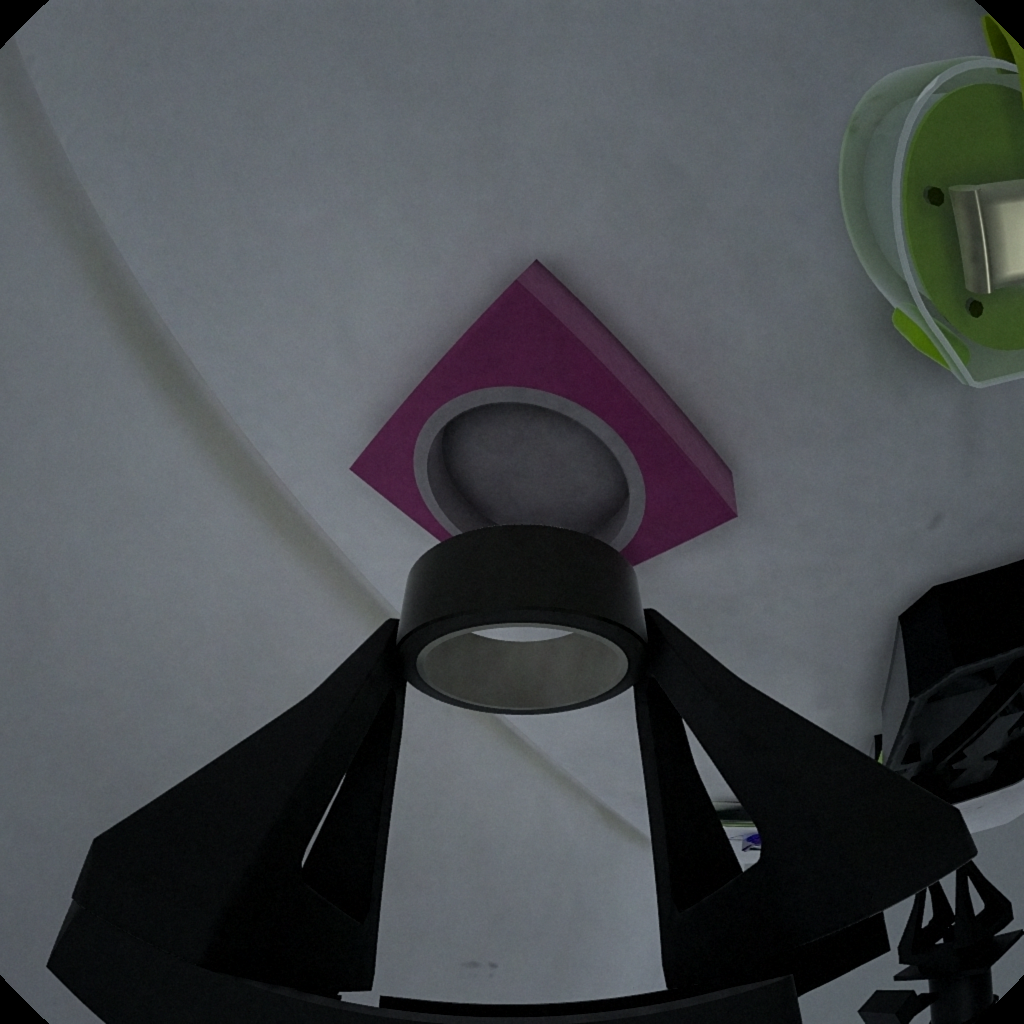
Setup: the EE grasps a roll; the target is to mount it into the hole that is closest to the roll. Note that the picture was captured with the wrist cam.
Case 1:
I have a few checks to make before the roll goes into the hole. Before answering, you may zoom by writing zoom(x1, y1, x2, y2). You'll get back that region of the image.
zoom(320, 290, 820, 790)
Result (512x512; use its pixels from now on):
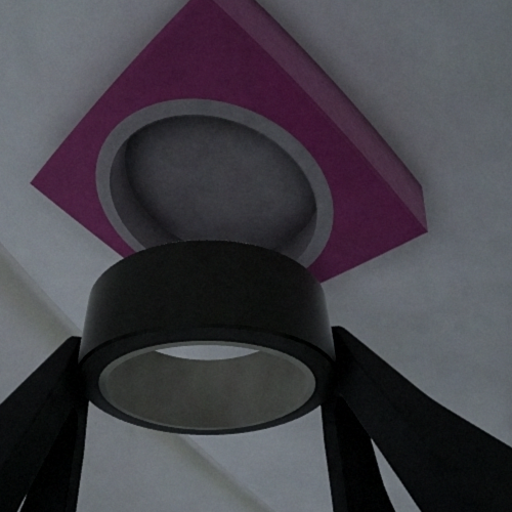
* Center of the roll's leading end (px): (207, 317)
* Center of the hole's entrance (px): (209, 208)
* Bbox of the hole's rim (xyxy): [109, 114, 317, 280]
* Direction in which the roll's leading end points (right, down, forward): [0.02, -0.73, 0.69]
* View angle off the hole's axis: 44 deg
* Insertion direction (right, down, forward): [0.26, -0.67, 0.69]
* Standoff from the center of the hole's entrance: 29 mm
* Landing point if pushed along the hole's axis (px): (235, 228)
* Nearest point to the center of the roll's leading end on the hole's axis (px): (175, 296)

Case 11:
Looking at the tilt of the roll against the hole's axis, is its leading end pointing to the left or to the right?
Left

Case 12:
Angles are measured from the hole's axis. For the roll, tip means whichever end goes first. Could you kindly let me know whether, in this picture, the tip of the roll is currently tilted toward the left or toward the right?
The tip is tilted toward the left.

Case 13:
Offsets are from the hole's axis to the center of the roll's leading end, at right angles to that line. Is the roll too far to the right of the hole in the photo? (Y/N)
Y

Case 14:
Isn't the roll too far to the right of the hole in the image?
Yes

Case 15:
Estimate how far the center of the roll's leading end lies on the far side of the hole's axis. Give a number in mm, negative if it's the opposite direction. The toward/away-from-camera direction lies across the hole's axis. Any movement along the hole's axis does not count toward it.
3

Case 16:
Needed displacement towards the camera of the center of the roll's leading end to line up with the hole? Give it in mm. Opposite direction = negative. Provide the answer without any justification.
3
